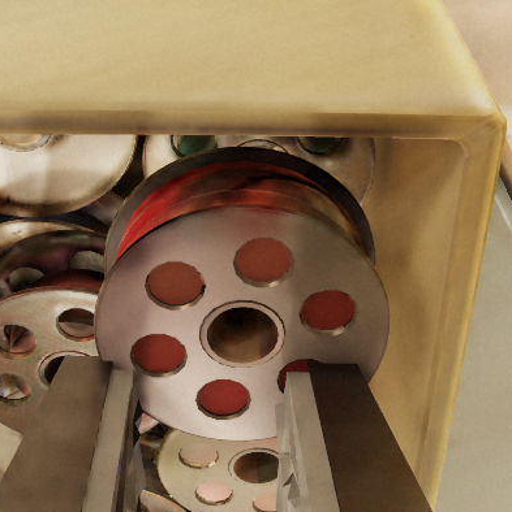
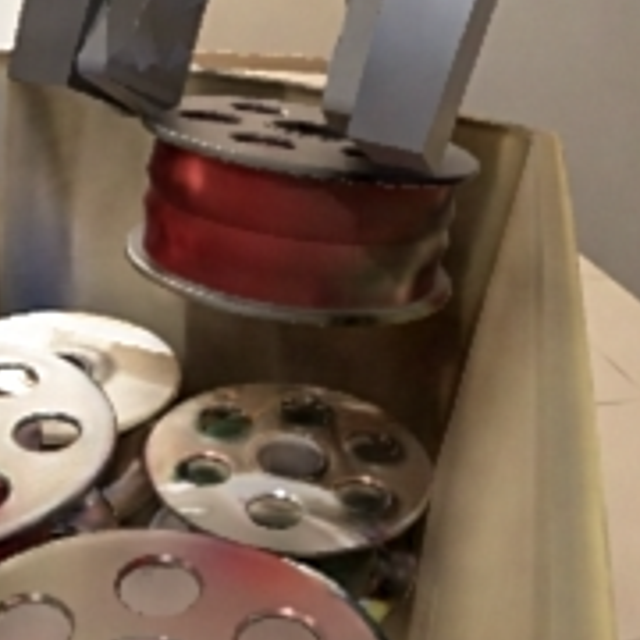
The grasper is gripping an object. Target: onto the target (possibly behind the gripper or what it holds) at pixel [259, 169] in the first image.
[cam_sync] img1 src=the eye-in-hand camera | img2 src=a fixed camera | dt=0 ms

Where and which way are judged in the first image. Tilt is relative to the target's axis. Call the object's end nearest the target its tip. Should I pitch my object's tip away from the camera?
No.

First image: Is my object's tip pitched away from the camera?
Yes.

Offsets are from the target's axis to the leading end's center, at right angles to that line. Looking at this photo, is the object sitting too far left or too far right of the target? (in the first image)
It's sitting too far left.

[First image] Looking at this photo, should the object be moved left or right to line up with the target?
It should be moved right.

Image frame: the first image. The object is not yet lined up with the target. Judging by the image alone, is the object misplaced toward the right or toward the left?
Toward the left

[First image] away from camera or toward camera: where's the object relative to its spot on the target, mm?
toward camera, 0.7 mm

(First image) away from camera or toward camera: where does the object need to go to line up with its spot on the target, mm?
away from camera, 0.7 mm
